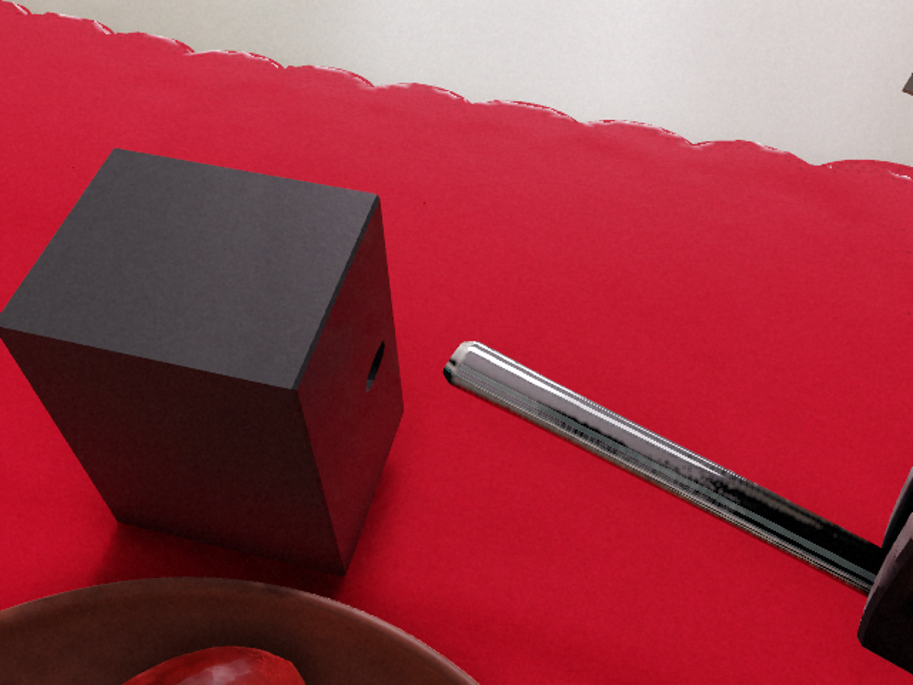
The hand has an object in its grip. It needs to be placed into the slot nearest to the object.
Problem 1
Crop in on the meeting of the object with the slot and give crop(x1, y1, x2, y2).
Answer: crop(310, 130, 710, 530)
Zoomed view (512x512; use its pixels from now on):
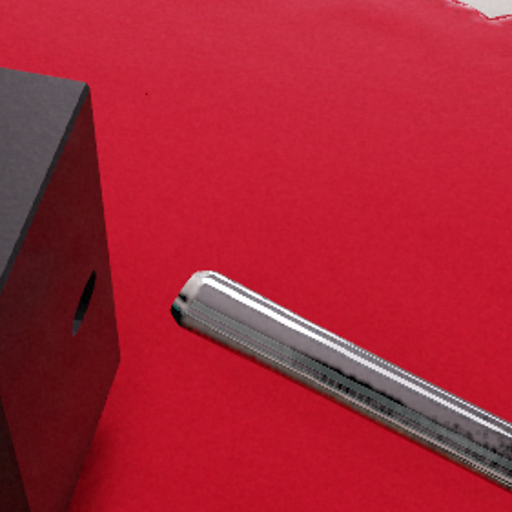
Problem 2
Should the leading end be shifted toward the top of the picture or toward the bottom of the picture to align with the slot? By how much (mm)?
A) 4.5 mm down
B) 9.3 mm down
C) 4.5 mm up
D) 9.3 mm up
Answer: A
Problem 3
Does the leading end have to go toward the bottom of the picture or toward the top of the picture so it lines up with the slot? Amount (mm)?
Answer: 4.5 mm down
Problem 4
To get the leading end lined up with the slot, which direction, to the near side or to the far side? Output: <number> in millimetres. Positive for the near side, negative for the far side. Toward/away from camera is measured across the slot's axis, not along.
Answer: -4.2
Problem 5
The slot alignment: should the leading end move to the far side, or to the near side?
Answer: Far side
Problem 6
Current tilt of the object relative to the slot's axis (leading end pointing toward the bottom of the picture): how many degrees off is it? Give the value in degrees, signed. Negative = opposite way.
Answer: -16
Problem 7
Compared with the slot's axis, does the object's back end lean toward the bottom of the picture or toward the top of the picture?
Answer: Down
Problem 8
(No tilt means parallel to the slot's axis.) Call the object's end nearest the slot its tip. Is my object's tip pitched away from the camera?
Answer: Yes.
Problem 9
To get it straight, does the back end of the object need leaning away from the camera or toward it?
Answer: Away from the camera
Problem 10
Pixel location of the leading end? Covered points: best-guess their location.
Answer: [183, 291]
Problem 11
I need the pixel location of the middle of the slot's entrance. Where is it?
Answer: [84, 302]
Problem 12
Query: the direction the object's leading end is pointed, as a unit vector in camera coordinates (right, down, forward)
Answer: [-0.86, -0.44, 0.26]
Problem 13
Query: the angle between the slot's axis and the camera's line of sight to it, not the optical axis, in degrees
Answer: 76
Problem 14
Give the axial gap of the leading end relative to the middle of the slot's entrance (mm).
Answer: 15.2
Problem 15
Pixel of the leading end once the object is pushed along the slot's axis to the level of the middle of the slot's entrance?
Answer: [83, 271]
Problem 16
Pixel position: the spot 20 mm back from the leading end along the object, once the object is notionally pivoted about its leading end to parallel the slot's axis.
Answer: [319, 319]
